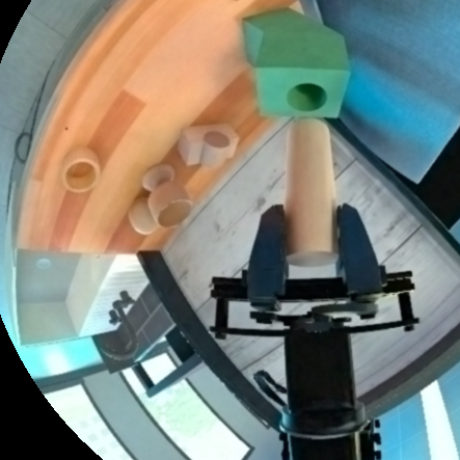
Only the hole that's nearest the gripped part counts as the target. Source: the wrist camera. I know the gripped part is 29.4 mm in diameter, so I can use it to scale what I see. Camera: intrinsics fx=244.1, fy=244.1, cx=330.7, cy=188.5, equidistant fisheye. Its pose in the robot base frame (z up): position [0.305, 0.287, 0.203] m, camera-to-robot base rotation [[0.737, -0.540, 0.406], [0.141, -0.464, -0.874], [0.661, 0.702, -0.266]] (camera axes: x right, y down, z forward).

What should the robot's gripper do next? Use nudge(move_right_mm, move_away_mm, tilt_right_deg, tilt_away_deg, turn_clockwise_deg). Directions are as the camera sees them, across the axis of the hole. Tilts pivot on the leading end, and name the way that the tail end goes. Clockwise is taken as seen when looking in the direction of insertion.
nudge(-0.6, -8.2, 0, 9, 0)

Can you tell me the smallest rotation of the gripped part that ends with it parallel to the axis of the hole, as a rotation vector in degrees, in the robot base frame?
[7, 1, 6]
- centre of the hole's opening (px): (306, 98)
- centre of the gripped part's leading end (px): (308, 133)
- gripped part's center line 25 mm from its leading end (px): (309, 161)
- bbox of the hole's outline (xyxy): [286, 83, 327, 111]
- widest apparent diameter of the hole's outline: 41 px
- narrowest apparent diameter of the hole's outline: 28 px
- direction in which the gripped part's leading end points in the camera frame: [-0.08, -0.84, 0.54]
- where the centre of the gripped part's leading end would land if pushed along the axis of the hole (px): (307, 105)
